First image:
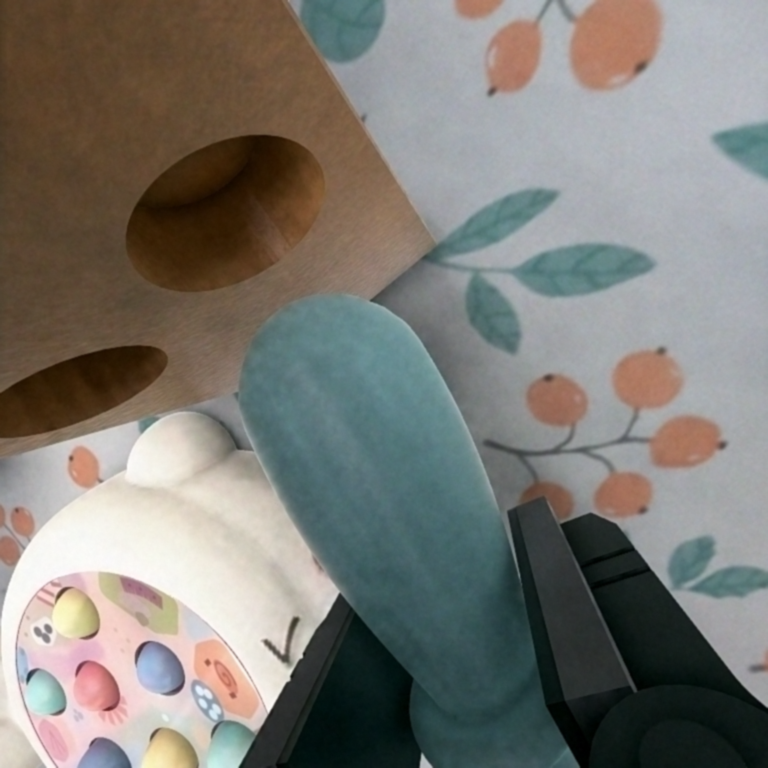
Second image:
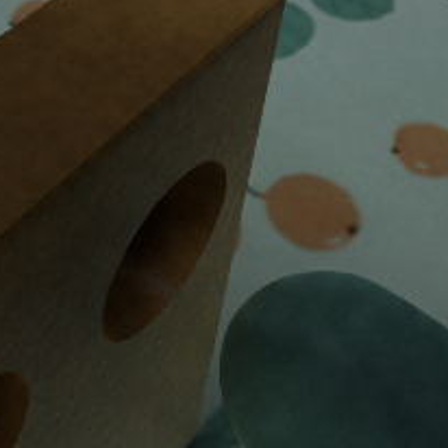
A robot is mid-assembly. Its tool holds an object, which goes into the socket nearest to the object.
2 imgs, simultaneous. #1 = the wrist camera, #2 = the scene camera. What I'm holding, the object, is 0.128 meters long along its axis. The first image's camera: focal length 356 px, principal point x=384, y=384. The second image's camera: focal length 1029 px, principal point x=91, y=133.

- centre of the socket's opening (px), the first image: x=239, y=228
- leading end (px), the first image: x=295, y=306
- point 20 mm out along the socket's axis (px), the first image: x=311, y=330
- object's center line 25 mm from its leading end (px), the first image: x=366, y=441
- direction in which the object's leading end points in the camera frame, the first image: [-0.47, -0.88, 0.04]
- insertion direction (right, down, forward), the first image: [-0.57, -0.82, 0.02]
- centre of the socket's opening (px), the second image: x=167, y=253
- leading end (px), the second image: x=241, y=315
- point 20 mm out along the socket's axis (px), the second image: x=274, y=323
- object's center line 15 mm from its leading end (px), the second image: x=321, y=375
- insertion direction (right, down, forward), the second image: [-0.77, -0.47, 0.43]
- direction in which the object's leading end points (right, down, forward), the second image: [-0.70, -0.49, 0.53]
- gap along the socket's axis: 14.8 mm
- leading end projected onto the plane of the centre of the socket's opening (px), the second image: x=163, y=263
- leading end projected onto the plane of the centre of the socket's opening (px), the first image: x=244, y=234
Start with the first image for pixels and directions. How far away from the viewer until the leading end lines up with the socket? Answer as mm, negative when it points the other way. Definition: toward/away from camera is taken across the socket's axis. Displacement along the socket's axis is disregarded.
-2.1
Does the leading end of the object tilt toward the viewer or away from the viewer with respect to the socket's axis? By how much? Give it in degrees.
1° away
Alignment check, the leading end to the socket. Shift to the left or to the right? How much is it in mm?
0.1 mm left
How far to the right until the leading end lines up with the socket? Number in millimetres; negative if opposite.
-0.1
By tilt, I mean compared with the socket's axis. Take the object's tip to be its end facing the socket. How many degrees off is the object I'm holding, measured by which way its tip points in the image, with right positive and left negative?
7°
